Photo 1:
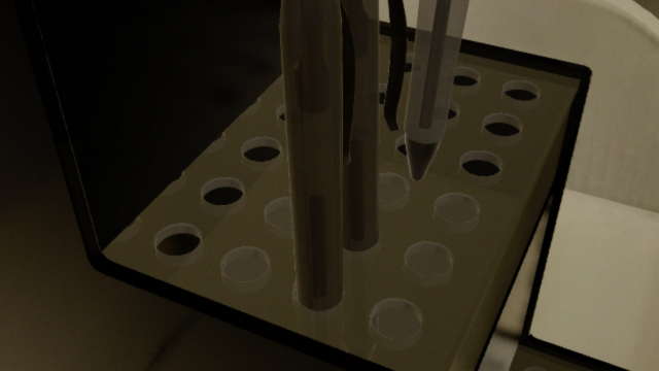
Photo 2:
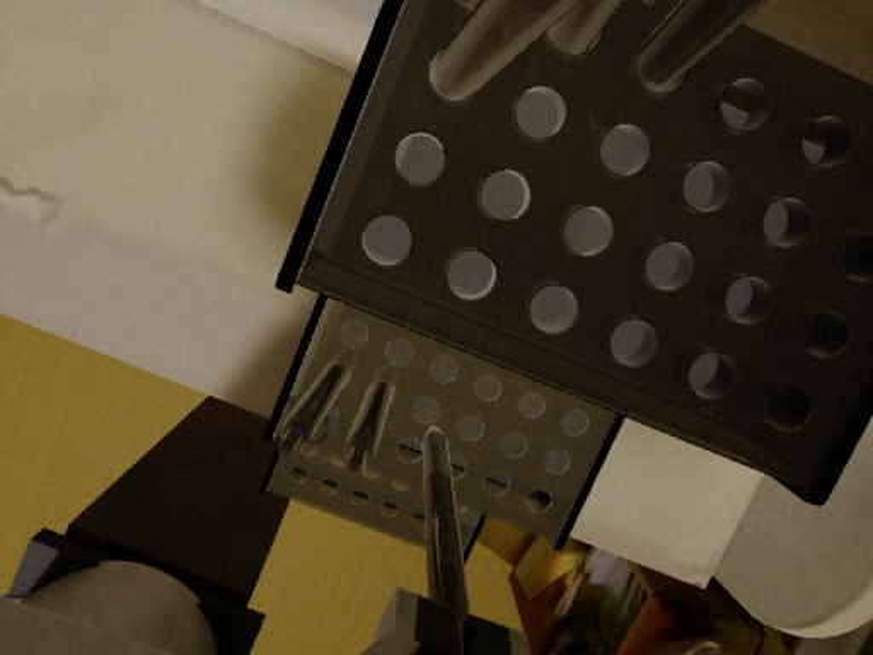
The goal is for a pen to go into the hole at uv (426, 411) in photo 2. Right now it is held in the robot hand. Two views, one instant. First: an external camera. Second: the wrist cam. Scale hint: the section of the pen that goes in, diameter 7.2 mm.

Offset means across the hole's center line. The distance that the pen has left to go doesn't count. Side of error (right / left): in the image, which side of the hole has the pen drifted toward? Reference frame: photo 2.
Right

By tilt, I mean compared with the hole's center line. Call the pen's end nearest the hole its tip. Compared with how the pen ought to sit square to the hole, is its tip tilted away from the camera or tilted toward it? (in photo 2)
Toward it

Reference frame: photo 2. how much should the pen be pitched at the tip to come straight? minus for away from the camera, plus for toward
-4°

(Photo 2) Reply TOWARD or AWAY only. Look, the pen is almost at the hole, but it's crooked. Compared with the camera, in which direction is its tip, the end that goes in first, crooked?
TOWARD

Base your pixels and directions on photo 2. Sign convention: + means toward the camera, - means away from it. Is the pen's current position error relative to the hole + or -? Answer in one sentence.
The error is -.
